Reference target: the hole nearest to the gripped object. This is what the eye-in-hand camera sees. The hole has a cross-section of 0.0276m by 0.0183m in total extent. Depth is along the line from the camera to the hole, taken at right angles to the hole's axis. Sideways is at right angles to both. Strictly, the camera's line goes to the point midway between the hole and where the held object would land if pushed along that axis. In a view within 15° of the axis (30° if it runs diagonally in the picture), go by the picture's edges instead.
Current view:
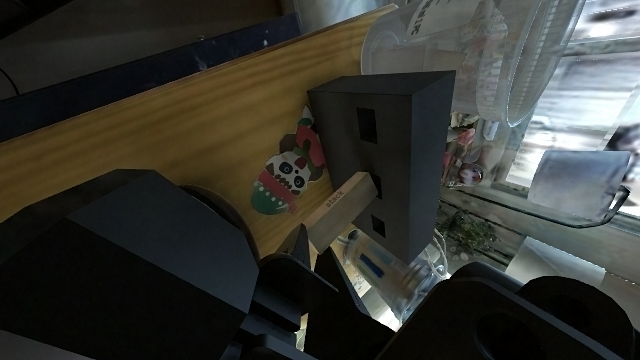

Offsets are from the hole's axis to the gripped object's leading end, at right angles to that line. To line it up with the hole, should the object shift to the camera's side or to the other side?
the other side
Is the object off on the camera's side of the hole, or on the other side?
the camera's side
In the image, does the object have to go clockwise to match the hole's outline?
Yes.
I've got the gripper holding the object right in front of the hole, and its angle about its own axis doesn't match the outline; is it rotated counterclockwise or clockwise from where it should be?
It's rotated 17° counterclockwise from where it should be.
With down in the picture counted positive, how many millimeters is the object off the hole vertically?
-5 mm
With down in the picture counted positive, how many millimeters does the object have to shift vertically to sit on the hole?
5 mm
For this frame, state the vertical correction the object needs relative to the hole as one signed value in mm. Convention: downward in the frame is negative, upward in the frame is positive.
-5 mm
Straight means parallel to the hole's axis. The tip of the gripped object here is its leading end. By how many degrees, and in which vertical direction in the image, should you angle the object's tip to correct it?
7° down
